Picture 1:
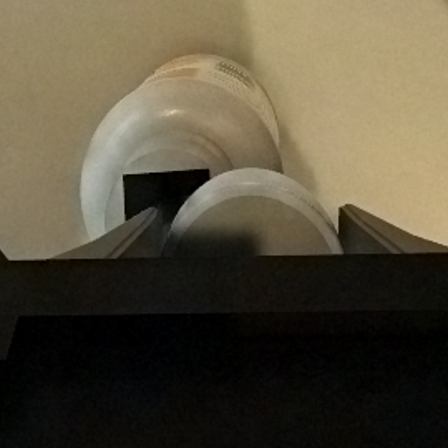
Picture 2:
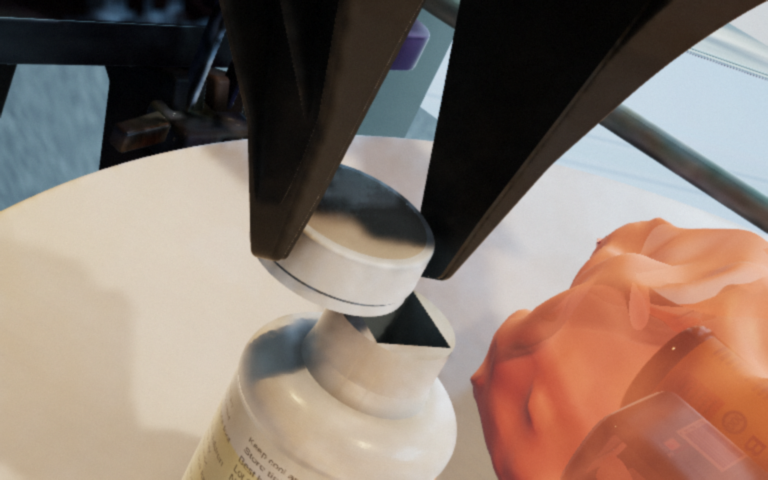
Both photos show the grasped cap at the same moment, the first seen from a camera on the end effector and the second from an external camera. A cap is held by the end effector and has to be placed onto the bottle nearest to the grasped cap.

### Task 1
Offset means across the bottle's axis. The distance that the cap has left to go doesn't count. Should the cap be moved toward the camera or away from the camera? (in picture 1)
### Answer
toward the camera
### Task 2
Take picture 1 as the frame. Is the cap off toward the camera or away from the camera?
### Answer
away from the camera
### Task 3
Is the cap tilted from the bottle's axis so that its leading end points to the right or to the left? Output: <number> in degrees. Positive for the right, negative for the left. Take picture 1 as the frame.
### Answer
-1
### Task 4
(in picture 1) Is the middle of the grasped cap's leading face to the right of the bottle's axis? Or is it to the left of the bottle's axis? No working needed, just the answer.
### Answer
Right
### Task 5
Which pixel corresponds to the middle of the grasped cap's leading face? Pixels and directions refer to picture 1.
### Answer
[253, 261]
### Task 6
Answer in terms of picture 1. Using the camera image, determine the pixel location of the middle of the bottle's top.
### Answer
[168, 219]
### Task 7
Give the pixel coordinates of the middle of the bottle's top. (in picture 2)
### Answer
[396, 315]
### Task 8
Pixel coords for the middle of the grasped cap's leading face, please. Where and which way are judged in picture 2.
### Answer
[329, 260]
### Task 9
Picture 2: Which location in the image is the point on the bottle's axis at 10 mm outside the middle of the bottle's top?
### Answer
[414, 282]
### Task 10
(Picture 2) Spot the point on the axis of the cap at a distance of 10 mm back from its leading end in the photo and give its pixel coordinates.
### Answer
[346, 225]
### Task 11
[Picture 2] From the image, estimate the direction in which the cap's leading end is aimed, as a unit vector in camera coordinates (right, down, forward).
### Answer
[-0.41, 0.78, 0.47]
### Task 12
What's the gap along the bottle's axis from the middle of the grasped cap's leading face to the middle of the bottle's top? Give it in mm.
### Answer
9 mm
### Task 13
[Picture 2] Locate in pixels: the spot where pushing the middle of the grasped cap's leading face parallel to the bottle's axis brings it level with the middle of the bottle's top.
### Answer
[314, 289]
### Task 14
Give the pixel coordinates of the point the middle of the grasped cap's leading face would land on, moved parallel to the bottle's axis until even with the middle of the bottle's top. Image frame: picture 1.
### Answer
[253, 246]
